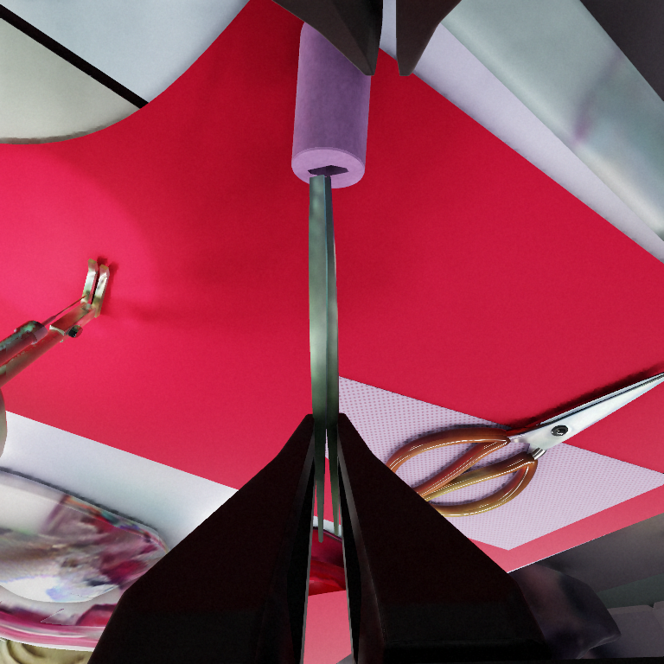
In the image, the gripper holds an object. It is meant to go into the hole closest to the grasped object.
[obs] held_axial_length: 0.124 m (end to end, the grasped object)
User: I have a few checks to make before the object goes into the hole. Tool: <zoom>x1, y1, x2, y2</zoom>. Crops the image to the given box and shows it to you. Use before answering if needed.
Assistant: <zoom>260, 160, 400, 300</zoom>
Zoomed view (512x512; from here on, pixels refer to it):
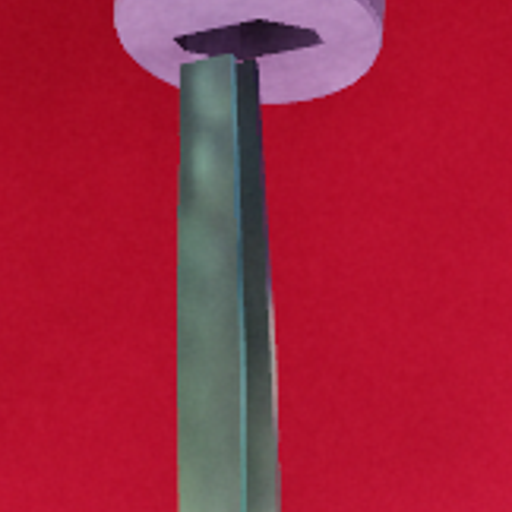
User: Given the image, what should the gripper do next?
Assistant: Swing the object's tail end 5.4° left and 5.9° towards the camera, pivoting on its leading end. Shift the object 2.4 mm right. Then push it straight in.
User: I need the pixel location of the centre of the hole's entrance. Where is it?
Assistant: (248, 40)
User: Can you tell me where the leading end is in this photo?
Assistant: (218, 60)
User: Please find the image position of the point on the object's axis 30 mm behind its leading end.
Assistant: (226, 412)
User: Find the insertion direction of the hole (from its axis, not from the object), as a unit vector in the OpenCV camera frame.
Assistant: [0.07, -1.00, 0.01]
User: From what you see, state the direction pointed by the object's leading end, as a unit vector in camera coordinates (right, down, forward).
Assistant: [-0.02, -1.00, -0.10]
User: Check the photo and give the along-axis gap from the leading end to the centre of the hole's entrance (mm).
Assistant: 1.9 mm
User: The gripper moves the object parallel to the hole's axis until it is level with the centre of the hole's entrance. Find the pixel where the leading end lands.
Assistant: (220, 37)
